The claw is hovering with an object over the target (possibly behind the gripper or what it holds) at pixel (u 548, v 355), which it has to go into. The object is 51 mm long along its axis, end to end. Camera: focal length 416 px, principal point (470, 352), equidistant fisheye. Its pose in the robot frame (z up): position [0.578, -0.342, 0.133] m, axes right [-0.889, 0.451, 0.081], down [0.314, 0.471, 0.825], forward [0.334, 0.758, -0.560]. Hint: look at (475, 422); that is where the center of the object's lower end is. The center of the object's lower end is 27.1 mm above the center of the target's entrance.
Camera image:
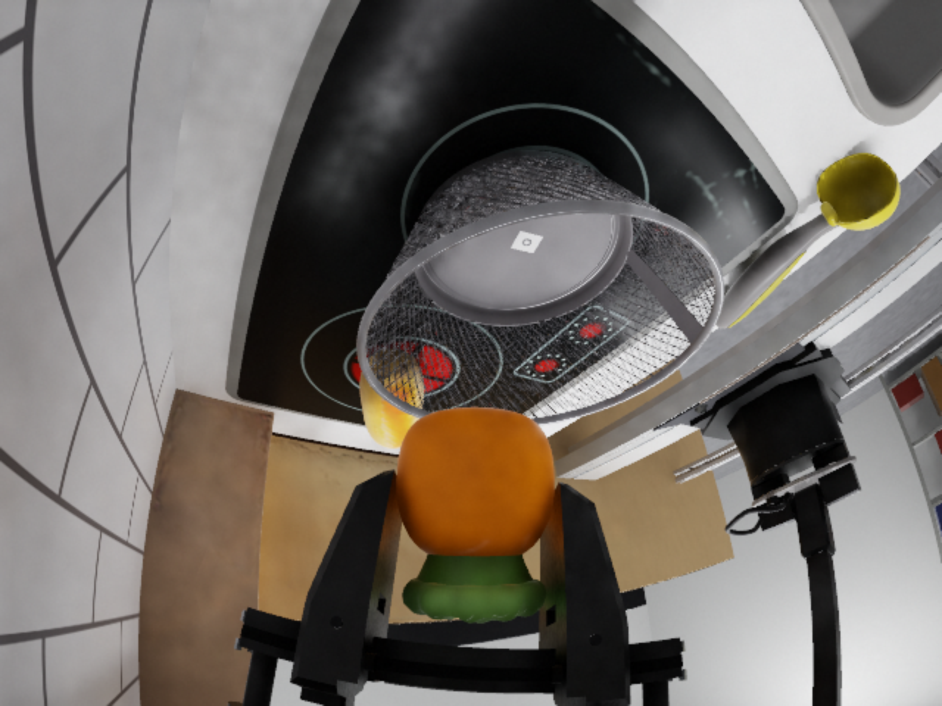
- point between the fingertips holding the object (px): (474, 497)
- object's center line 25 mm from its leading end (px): (475, 517)
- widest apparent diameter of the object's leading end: 121 px
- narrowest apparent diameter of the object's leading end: 35 px
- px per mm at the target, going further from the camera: 1.6
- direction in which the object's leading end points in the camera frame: [0.01, -0.90, 0.44]
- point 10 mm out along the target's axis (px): (553, 382)
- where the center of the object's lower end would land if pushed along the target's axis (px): (467, 340)

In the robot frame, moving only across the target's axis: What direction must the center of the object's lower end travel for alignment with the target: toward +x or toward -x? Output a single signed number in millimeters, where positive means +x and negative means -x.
-18.3

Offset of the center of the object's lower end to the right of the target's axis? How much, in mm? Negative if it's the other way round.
-24.1

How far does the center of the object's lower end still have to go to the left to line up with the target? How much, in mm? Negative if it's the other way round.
-24.1

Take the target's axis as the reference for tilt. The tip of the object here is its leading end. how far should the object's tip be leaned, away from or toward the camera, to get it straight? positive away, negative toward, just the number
+6.9°

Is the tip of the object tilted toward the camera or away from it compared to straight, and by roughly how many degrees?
Toward the camera, 6.9°

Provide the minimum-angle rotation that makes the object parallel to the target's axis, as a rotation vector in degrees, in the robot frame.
[5, -8, 0]

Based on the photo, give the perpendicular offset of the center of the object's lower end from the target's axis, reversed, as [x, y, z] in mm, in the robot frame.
[-18.3, 22.2, 0.0]

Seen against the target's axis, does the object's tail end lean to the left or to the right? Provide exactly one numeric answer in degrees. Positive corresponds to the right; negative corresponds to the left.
-6.3

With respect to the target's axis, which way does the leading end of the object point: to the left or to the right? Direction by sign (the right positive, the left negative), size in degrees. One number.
6.3

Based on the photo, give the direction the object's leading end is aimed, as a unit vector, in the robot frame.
[-0.14, -0.08, -0.99]

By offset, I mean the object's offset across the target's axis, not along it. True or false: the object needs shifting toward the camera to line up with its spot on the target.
False
